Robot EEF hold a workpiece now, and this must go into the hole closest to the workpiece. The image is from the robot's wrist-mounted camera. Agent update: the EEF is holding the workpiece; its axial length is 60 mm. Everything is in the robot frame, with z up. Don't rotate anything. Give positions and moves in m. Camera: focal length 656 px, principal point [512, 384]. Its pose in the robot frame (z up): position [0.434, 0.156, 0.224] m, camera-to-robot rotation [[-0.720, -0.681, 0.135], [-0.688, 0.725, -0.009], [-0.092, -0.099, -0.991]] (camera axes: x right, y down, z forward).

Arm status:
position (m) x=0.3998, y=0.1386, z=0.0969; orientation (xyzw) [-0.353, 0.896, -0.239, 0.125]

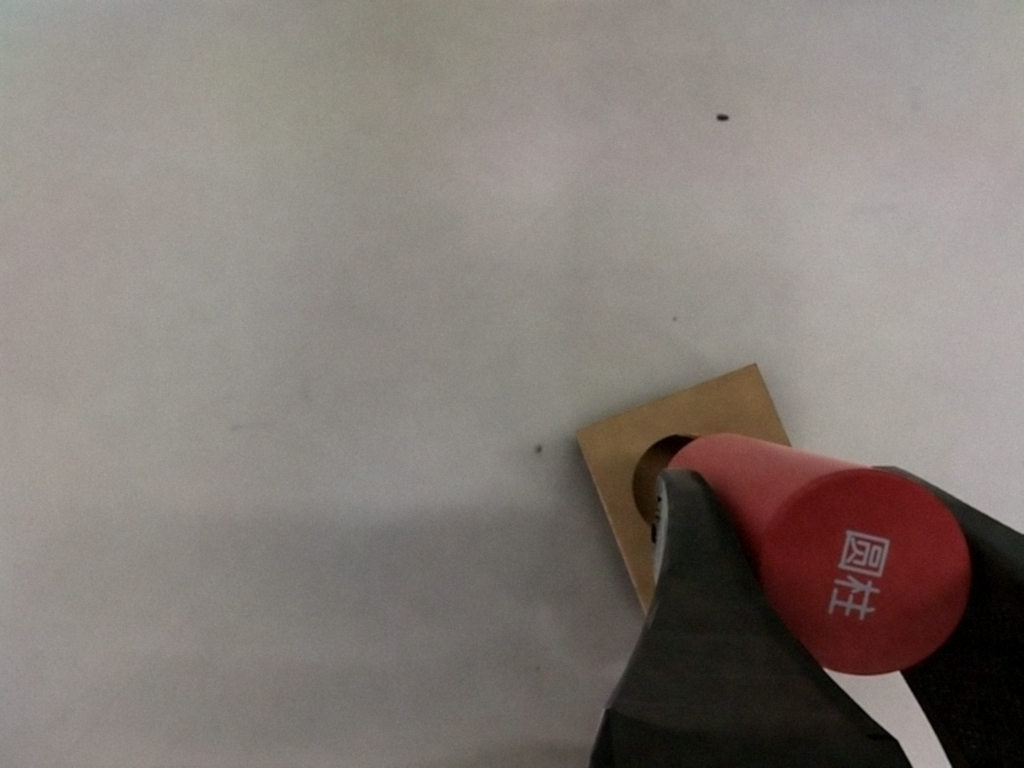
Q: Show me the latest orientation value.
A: [-0.353, 0.896, -0.239, 0.125]
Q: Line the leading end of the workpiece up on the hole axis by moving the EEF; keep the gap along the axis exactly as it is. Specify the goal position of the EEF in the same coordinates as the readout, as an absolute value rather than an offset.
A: x=0.4020, y=0.1405, z=0.0969
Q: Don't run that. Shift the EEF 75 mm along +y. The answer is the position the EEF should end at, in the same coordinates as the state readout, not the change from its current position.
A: x=0.3998, y=0.2136, z=0.0969
